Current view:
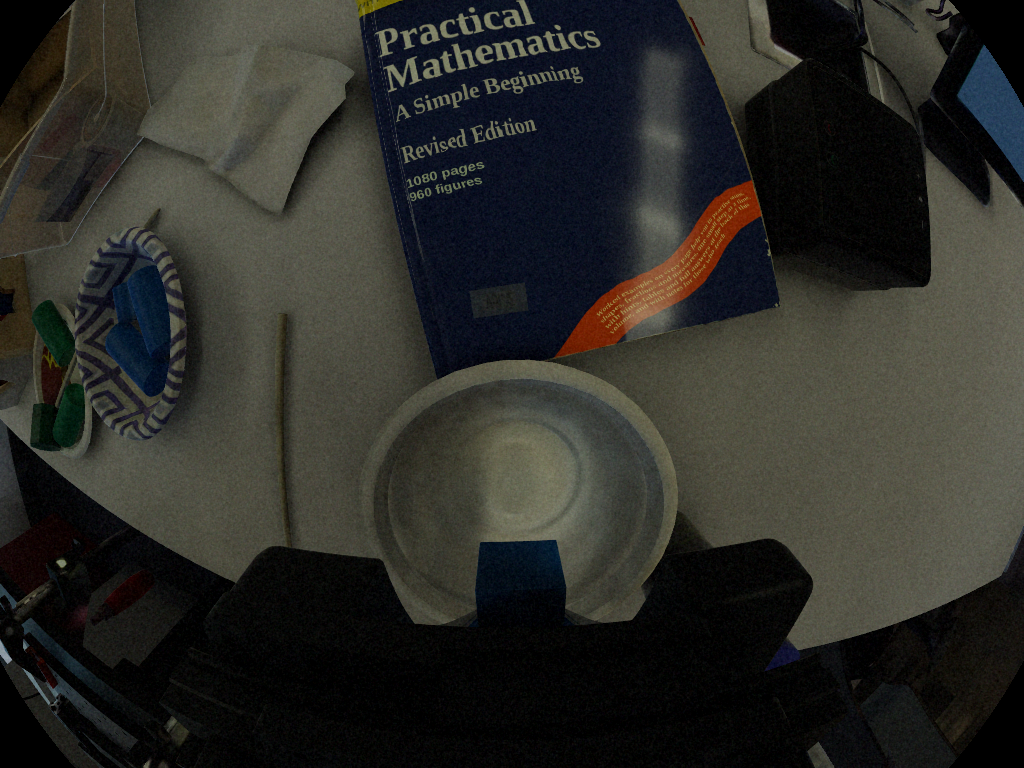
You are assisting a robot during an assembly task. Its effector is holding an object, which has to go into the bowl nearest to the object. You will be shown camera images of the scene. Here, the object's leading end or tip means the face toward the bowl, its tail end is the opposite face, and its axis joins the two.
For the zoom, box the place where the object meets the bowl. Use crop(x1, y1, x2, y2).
crop(190, 178, 780, 768)
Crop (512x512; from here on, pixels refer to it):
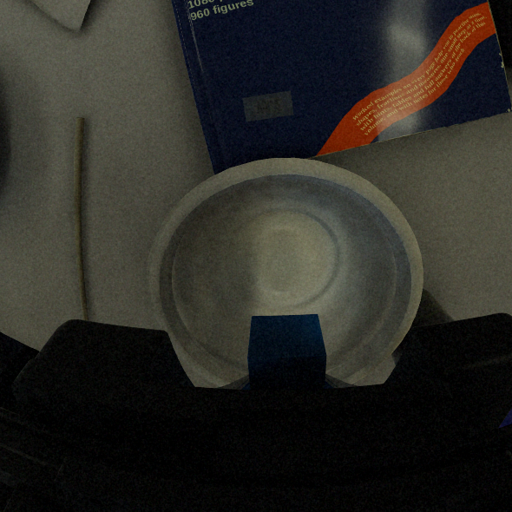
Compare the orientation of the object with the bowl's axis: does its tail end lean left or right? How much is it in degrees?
0°
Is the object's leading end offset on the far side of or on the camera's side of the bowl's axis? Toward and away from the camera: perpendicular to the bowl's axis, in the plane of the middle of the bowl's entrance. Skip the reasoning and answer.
far side
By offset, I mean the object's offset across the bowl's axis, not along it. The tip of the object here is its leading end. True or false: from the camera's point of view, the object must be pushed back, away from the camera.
False
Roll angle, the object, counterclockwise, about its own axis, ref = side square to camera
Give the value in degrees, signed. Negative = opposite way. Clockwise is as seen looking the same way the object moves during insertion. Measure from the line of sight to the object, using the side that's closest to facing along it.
-1
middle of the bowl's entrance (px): (285, 301)
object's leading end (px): (285, 364)
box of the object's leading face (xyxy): [251, 313, 318, 405]
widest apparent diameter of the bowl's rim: 251 px
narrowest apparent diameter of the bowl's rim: 215 px
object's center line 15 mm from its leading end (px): (286, 385)
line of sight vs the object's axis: 41°
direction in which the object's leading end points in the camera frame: [-0.02, -0.19, 0.98]
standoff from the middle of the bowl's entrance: 31.1 mm
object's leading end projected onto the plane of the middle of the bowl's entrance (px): (284, 329)
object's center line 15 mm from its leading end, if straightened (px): (286, 385)
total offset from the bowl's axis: 18.8 mm
